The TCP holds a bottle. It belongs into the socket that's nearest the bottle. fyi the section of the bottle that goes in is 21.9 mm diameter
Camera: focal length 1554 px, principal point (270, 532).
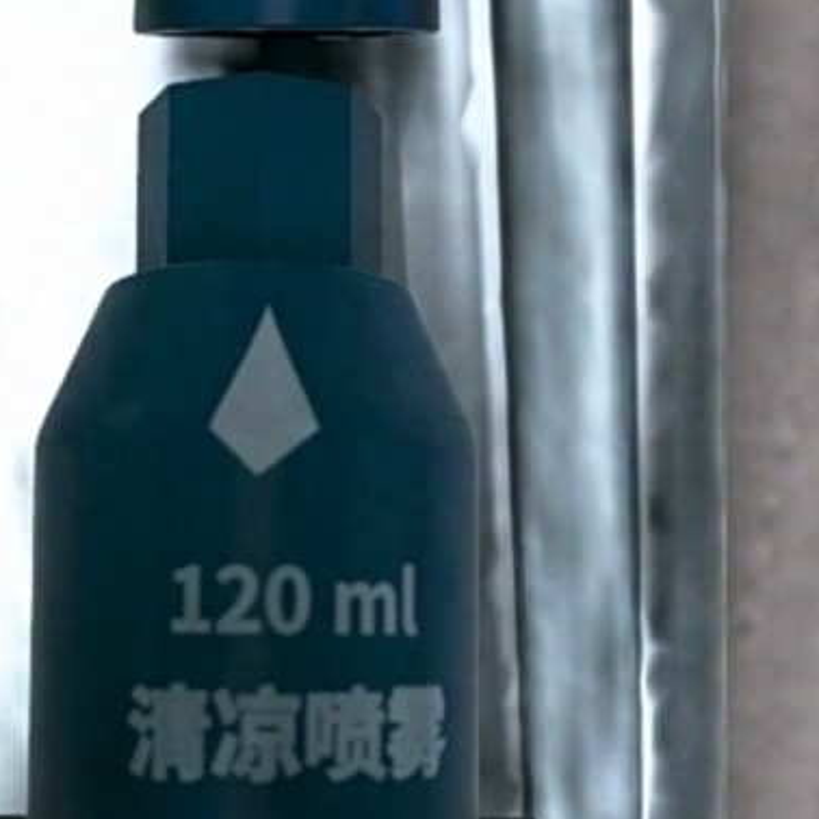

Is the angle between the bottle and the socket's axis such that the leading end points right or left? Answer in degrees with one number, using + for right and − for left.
1
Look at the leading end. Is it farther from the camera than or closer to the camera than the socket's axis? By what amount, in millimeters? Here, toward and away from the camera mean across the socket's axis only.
Unclear from this view: somewhere between 18.0 mm closer and 7.0 mm farther. A closer look or another angle would help.
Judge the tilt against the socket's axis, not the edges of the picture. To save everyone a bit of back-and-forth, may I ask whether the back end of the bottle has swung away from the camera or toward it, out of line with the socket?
Toward
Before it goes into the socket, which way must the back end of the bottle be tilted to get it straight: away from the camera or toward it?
The back end must be tilted 20° away from the camera.
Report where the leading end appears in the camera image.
(259, 115)
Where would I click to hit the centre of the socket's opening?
(286, 34)
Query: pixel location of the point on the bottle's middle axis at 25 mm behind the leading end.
(257, 370)
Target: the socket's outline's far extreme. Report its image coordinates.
(285, 38)
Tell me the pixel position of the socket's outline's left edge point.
(155, 34)
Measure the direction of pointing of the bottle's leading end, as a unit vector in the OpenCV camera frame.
[0.01, -1.00, 0.07]
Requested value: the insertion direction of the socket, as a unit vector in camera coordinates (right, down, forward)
[0.00, -0.96, -0.28]
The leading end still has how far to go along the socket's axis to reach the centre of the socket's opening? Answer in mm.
7.5 mm
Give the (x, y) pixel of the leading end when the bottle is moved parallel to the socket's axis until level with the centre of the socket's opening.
(259, 34)
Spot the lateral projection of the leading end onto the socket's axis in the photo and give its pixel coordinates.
(286, 115)
